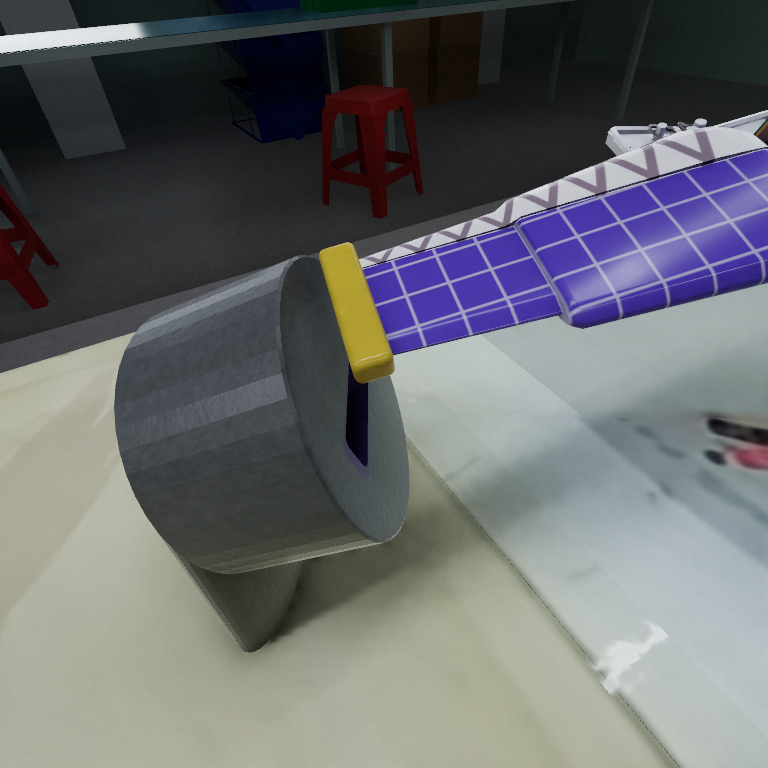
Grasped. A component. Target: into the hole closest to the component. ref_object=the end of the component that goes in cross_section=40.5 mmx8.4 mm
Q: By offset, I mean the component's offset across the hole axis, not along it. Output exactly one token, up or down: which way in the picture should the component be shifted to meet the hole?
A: down
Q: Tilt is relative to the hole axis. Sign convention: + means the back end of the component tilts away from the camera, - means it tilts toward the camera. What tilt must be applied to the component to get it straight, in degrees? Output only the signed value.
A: -17.5
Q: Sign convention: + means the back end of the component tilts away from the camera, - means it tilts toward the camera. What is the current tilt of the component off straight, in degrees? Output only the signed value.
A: +17.5
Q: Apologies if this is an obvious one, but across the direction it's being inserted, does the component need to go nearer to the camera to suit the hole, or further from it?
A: further
